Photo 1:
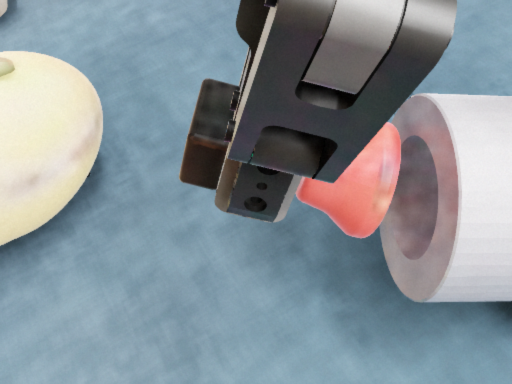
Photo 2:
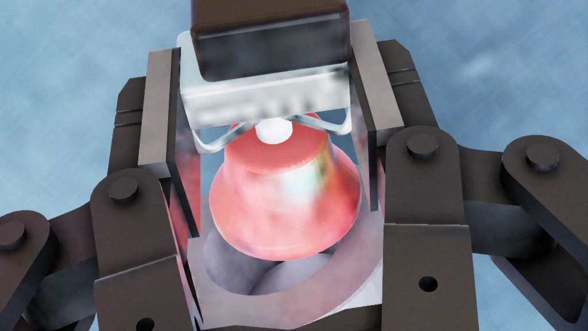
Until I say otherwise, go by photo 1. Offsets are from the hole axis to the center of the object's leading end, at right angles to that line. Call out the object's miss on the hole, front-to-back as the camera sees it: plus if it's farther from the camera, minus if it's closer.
+5 mm
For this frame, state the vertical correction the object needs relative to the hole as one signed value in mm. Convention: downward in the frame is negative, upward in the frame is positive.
-5 mm
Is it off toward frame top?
Yes
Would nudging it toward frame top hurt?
Yes
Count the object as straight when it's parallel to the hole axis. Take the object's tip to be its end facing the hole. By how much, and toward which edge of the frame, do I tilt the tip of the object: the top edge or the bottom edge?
13° toward the top edge
